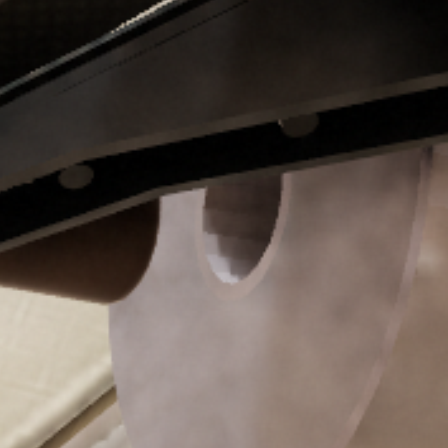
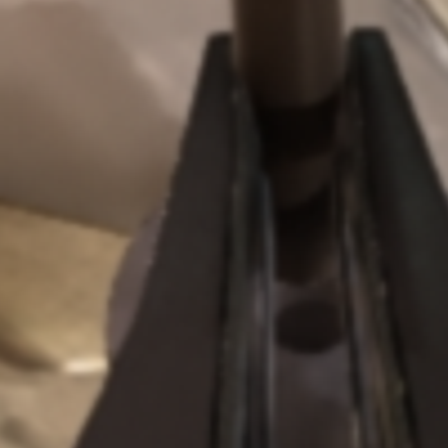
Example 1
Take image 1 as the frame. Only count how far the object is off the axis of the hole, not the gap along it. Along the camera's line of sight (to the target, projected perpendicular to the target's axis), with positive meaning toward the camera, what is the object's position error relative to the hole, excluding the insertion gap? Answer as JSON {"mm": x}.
{"mm": -3.3}
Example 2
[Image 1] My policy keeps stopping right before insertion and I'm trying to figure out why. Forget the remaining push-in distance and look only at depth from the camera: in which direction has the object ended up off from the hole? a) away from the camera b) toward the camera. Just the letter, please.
a
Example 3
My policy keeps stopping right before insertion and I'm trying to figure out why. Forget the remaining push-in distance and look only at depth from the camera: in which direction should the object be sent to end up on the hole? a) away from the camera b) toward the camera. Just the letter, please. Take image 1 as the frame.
b
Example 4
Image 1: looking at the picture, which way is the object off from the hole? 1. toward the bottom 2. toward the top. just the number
1
